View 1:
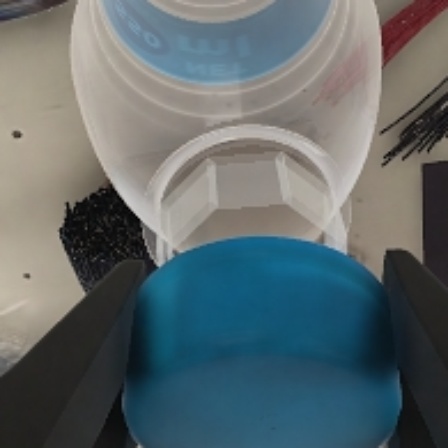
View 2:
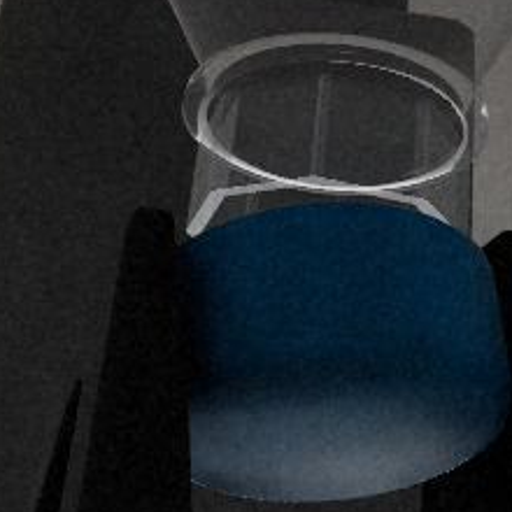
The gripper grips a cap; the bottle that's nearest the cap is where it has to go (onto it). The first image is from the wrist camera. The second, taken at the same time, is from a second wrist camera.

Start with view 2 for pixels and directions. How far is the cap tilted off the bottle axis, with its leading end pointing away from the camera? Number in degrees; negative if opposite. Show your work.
If it were straight, the cap would be seen about 69° from end-on
It's seen about 58° from end-on
Its rear end leans 69 - 58 = 11° toward the camera, so its leading end points away from the camera
So: 11
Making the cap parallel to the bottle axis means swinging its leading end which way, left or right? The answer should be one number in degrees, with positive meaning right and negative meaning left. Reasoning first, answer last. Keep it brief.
Leading end at (318, 301)
10 mm back along its center line: (327, 395)
If it were straight, that would be at (308, 403)
The difference has a component of 17.3 px right
At about 11.27 px/mm, that's 17.3 / 11.27 = 1.5 mm
Its rear end leans asin(1.5 / 10) = 9° that way, so its leading end points left
So: 9
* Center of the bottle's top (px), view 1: (254, 276)
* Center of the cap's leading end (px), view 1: (261, 316)
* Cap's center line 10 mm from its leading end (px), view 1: (262, 390)
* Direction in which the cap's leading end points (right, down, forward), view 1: [-0.01, -0.61, 0.79]
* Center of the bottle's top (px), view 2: (325, 238)
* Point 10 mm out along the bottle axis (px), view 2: (317, 336)
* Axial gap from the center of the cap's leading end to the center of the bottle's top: 6.8 mm
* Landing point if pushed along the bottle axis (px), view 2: (324, 235)
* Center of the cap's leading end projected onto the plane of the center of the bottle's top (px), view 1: (257, 280)
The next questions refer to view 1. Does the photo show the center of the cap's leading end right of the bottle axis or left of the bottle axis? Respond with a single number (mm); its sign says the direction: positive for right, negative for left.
0.4
